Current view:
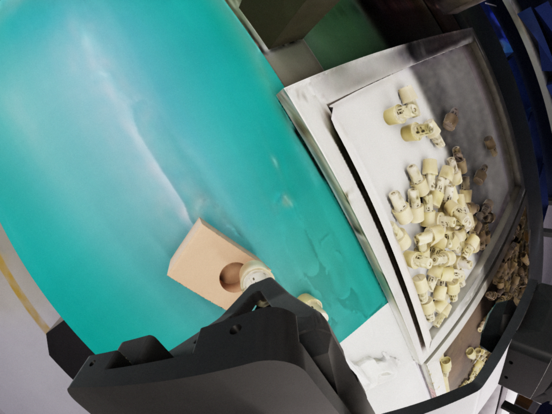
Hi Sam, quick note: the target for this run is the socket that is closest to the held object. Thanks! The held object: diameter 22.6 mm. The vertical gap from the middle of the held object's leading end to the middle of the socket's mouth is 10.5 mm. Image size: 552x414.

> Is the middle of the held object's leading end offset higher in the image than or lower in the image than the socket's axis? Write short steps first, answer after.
Leading end at [253, 273], socket at [235, 277]
Gap along the axis ≈ 10.5 mm
Pushed straight in, it lands at [249, 269]
Its miss has a component of 7.5 px up in the image
Scale that way ≈ 1.28 px/mm
Offset = 7.5 / 1.28 = 5.9 mm
Answer: Higher
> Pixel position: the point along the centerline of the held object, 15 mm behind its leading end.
[256, 281]
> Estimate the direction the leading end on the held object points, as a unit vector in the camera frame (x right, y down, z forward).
[-0.23, -0.11, 0.97]
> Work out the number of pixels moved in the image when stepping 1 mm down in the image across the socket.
1.3
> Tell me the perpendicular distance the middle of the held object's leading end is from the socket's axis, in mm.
12.6 mm
